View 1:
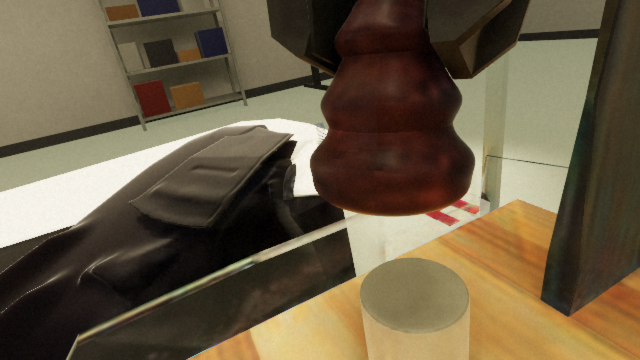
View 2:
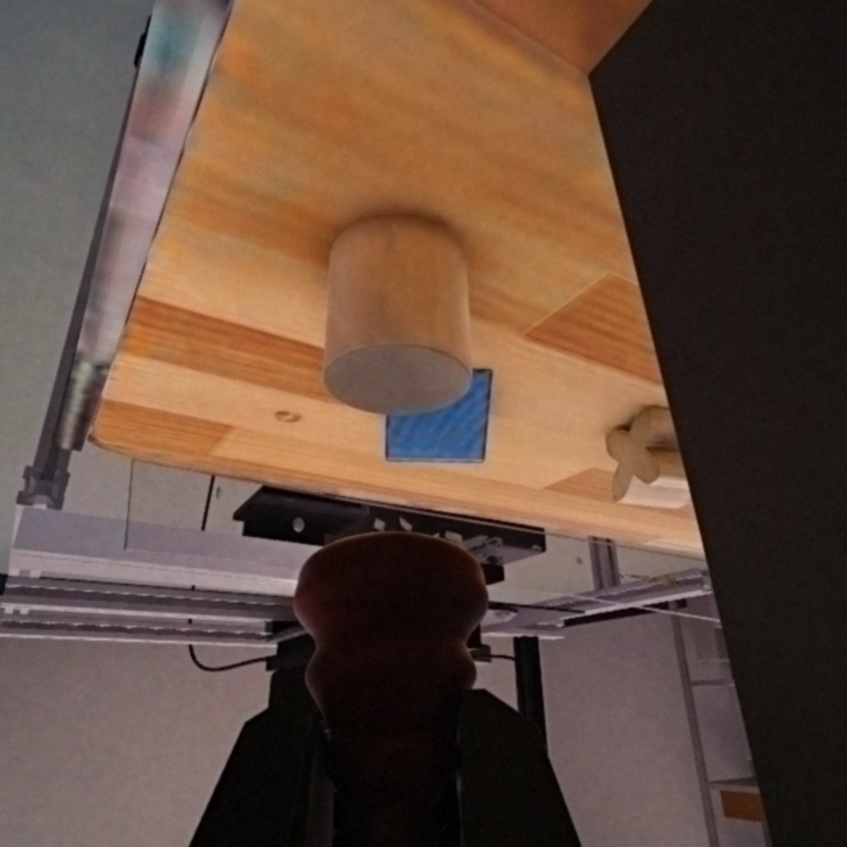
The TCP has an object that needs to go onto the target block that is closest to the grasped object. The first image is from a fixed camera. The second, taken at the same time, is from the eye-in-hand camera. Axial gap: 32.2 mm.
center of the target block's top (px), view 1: [412, 289]
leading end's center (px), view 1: [388, 194]
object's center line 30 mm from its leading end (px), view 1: [388, 47]
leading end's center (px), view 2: [391, 561]
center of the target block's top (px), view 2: [398, 385]
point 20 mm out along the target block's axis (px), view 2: [397, 484]
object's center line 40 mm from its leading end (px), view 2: [391, 824]
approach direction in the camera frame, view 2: [-0.01, -0.91, 0.42]
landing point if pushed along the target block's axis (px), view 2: [393, 401]
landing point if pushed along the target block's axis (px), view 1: [398, 305]

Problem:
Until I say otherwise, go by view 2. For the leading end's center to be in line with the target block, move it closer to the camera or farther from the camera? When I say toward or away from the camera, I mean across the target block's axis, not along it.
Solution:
closer

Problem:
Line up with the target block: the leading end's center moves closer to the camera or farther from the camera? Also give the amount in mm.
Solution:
closer, 7.0 mm

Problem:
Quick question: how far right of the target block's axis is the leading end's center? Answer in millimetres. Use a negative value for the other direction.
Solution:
-0.9

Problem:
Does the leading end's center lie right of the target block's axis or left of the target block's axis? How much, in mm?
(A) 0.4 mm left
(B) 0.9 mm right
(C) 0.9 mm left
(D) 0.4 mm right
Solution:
C

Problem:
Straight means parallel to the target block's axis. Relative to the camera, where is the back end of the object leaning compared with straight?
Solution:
Toward the camera

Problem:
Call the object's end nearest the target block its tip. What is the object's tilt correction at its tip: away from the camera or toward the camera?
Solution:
The tip needs 10° toward the camera.

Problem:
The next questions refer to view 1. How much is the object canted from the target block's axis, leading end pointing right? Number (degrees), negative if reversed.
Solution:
-4

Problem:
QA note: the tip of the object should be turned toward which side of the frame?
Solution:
Right

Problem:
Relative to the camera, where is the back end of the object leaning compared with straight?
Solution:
Away from the camera

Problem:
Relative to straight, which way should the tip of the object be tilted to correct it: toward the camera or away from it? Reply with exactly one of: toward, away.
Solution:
away
